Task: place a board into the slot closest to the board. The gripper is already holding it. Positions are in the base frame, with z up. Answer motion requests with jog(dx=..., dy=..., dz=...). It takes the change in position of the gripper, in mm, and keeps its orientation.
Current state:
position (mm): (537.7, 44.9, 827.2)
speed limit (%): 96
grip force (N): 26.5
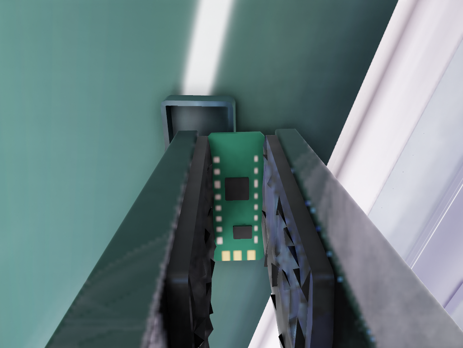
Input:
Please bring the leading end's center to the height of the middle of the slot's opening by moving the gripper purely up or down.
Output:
jog(dx=0.0, dy=0.0, dz=-6.8)
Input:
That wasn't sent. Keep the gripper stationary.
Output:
jog(dx=0.0, dy=0.0, dz=0.0)
